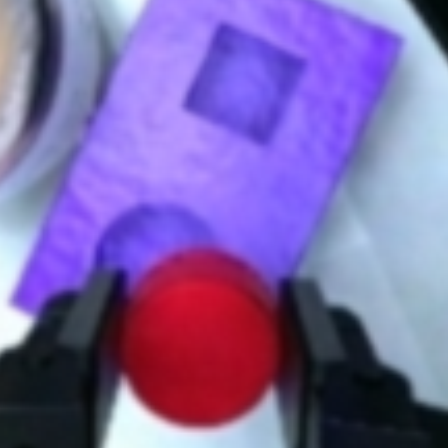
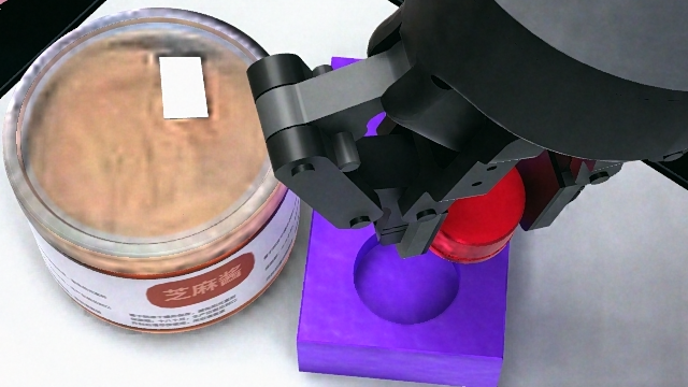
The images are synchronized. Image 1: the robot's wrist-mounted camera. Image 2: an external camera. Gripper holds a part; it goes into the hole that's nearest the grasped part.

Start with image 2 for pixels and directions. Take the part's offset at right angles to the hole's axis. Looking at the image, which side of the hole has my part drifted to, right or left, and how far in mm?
Right, 14.2 mm
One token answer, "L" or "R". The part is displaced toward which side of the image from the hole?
R
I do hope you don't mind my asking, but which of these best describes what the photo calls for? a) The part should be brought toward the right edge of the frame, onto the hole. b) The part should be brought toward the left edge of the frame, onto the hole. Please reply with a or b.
b
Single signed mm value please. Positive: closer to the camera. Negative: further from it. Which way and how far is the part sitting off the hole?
-3.3
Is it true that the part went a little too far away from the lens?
Yes
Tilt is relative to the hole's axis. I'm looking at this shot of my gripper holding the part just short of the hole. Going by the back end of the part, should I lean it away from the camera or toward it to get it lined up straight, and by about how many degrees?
Away from the camera, 7°
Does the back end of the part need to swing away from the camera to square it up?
Yes
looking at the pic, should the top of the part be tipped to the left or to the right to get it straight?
left
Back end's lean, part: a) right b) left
a
